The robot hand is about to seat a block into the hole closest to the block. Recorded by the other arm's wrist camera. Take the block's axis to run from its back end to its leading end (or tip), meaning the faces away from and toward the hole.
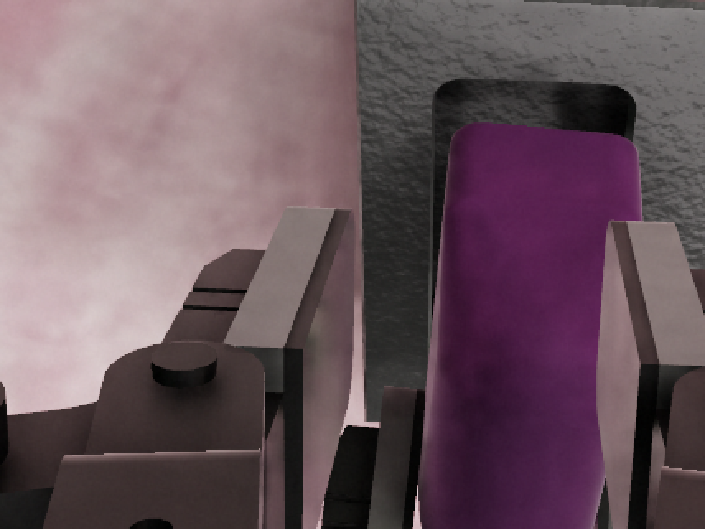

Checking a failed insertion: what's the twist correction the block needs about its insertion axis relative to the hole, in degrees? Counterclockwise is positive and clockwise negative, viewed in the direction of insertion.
3°
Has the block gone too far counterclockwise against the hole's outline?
No
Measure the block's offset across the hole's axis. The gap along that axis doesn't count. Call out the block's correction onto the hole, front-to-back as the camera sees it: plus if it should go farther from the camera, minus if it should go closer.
+2 mm
